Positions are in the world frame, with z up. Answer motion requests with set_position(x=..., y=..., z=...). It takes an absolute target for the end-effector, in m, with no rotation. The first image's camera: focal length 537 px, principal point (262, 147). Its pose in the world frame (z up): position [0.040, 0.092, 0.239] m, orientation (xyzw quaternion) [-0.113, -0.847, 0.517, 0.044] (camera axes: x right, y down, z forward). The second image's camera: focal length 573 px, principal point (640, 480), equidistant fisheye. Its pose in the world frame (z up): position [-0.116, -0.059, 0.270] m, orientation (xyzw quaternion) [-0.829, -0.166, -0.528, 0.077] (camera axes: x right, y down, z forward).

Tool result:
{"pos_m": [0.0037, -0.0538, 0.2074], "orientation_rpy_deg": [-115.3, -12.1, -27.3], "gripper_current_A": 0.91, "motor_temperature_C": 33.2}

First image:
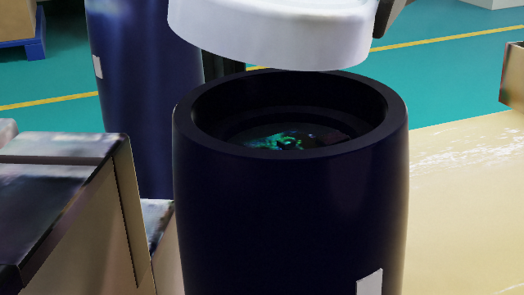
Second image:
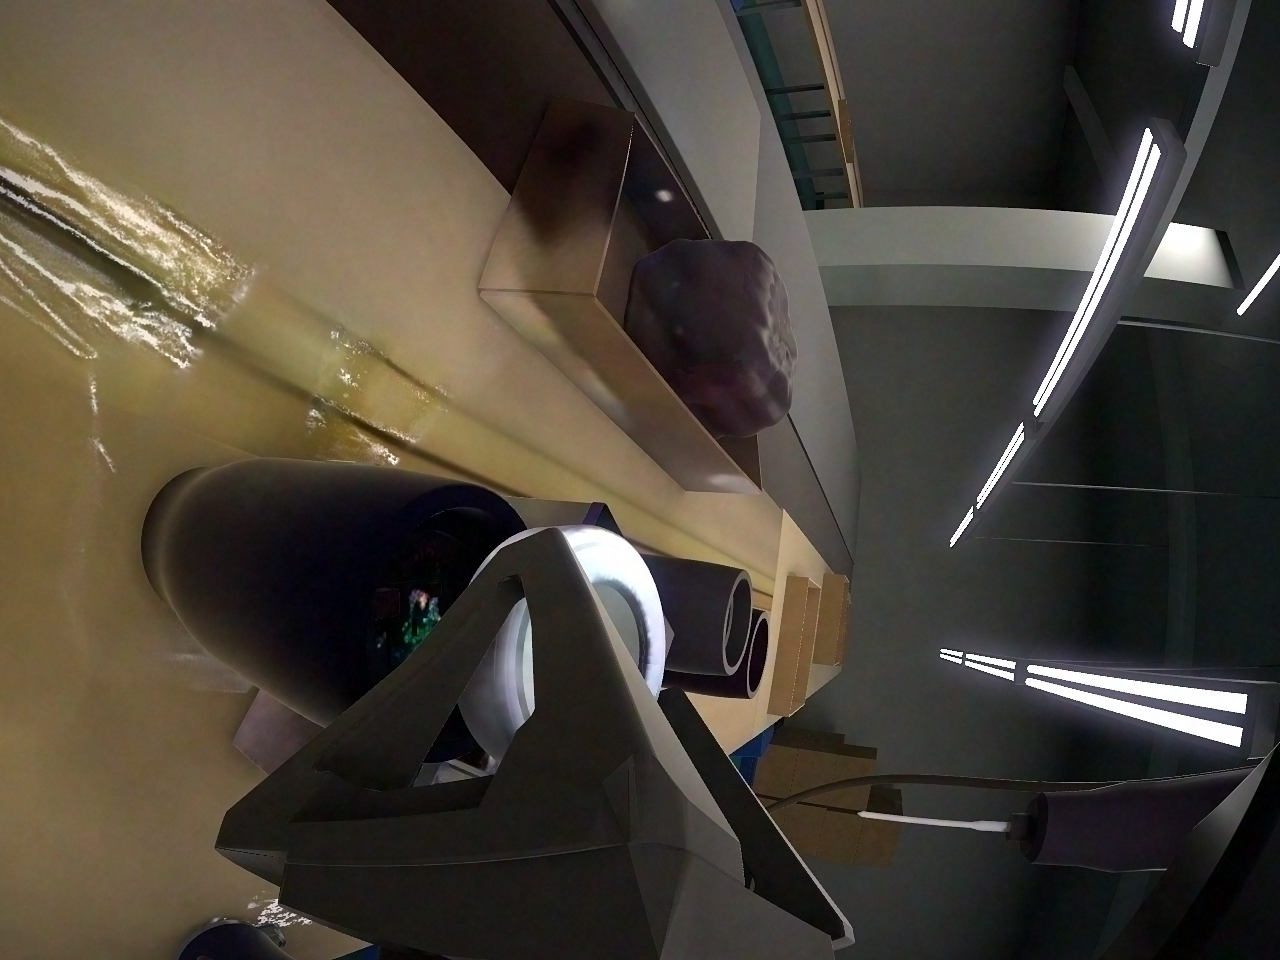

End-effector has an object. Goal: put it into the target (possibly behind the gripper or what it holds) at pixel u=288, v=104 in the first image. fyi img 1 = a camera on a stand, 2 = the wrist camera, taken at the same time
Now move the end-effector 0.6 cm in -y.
set_position(x=0.0037, y=-0.0598, z=0.2074)

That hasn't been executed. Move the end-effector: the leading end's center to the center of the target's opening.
set_position(x=-0.0018, y=-0.0538, z=0.1830)
